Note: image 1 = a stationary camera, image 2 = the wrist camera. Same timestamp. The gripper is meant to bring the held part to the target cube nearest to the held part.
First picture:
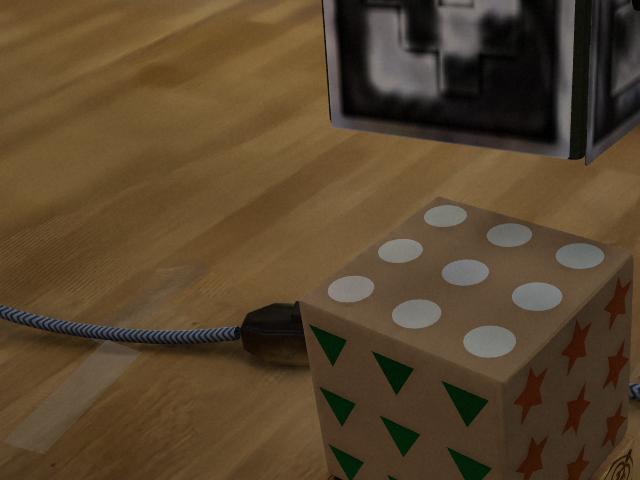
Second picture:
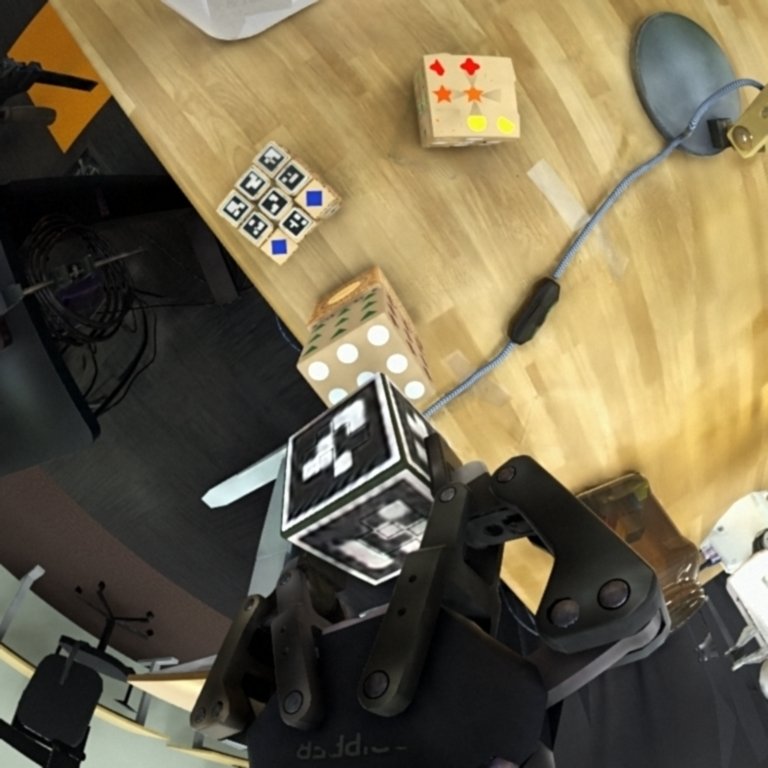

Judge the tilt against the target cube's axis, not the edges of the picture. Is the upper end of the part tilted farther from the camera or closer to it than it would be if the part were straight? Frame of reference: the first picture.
farther
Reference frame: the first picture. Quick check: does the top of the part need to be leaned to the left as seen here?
Yes.
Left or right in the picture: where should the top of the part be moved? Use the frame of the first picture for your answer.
Left
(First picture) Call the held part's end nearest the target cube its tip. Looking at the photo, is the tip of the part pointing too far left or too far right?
It's pointing too far left.
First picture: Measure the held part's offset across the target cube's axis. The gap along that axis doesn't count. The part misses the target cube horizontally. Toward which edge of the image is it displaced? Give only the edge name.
right
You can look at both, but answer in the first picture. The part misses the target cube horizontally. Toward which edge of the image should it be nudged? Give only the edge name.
left
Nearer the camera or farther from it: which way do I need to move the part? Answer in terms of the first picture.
Nearer the camera.
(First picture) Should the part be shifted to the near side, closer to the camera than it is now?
Yes
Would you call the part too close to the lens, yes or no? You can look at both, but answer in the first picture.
No
